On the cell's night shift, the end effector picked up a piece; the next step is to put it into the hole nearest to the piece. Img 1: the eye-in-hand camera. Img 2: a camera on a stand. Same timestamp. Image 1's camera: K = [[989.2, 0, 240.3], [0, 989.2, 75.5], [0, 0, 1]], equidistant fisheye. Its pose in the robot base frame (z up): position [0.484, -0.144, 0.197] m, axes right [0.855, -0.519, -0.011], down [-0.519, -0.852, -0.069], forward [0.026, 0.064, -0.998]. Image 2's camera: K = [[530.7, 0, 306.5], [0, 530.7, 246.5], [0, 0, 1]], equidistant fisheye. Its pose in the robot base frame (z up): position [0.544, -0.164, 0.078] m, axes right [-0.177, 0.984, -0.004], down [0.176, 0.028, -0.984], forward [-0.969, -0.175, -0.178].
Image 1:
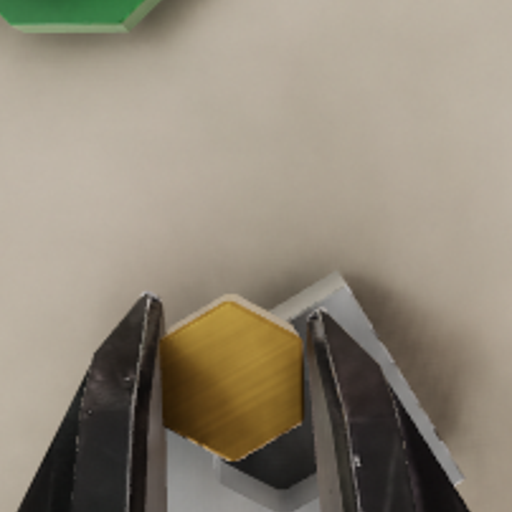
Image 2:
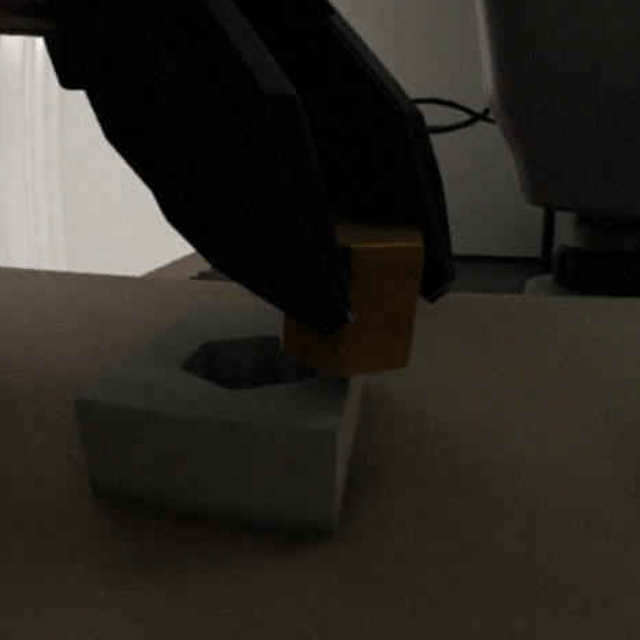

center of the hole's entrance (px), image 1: (282,443)
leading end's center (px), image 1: (231,364)
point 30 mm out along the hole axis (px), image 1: (289,509)
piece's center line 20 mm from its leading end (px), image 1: (230,382)
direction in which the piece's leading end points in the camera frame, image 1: [0.00, 0.17, 0.99]
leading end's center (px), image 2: (347,347)
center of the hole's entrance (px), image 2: (253,359)
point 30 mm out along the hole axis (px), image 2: (248,182)
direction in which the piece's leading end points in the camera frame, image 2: [-0.06, 0.97, 0.25]
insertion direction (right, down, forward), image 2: [0.00, 0.98, 0.18]
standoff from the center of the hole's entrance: 3.4 mm
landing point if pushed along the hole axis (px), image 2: (347,366)
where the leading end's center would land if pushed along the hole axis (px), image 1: (232,360)
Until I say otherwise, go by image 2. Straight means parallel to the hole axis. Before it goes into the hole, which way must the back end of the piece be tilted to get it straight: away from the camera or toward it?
The back end must be tilted 4° away from the camera.
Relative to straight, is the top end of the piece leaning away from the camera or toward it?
It leans 4 degrees toward the camera.
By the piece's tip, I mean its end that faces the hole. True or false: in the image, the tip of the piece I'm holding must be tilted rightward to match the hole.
True
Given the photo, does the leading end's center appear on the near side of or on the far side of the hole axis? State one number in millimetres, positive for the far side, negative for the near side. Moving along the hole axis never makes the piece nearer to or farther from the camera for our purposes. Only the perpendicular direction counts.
-3.5
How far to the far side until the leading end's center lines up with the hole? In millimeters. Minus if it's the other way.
+3.5
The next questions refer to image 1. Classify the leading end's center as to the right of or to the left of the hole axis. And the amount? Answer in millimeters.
left, 8.1 mm
